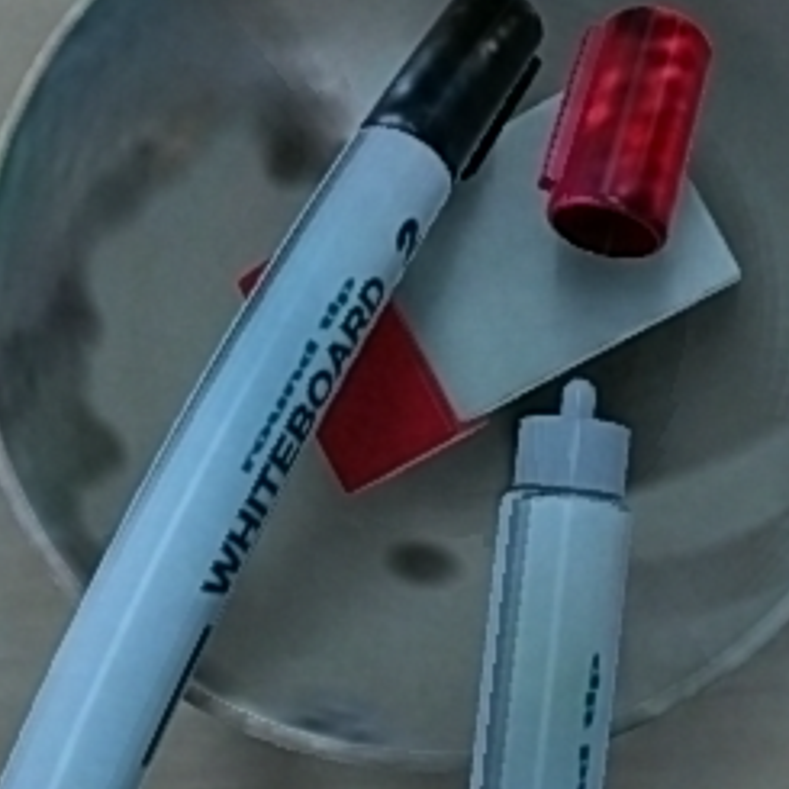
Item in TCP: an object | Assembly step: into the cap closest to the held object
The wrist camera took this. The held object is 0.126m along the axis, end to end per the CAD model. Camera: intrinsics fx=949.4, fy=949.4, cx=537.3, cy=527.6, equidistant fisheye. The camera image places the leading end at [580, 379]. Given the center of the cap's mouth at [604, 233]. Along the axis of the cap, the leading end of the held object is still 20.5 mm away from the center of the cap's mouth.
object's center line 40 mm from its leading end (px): [538, 761]
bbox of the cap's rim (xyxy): [552, 205, 656, 258]
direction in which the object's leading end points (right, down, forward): [0.11, -0.99, 0.05]
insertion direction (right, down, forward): [0.26, -0.96, 0.13]
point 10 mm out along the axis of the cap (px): [584, 308]
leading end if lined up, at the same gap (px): [561, 392]
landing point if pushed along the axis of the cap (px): [625, 210]
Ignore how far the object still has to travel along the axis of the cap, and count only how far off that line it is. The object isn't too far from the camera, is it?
No, it isn't.
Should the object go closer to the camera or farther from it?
Farther
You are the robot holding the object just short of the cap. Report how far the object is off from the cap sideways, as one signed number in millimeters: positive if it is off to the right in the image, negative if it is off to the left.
+1.6 mm
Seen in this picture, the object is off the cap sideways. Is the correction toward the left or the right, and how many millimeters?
Toward the left, 1.6 mm
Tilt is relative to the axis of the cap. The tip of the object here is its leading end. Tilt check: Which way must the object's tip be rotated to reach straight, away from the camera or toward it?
The tip must be rotated 4° away from the camera.
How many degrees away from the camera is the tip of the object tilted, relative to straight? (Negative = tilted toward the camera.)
-4°
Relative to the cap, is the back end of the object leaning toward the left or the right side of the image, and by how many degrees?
Toward the right side, 9 degrees
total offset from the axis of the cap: 7.3 mm
